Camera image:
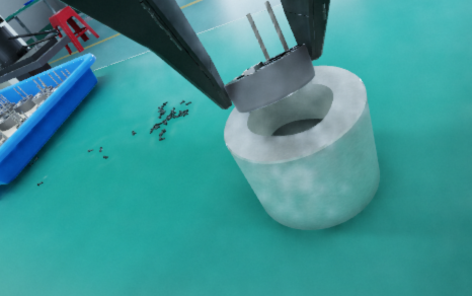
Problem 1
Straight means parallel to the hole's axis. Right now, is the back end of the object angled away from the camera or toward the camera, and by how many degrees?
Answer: Away from the camera, 23 degrees

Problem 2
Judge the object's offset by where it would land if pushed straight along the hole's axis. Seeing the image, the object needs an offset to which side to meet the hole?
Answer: The right

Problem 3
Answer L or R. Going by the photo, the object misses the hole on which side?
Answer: L

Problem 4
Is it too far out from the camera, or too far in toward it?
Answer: Too far out from the camera, 2.4 mm.

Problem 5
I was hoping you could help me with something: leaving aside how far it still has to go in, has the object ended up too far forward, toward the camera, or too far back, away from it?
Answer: back

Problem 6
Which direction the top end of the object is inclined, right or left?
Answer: It is inclined to the left.
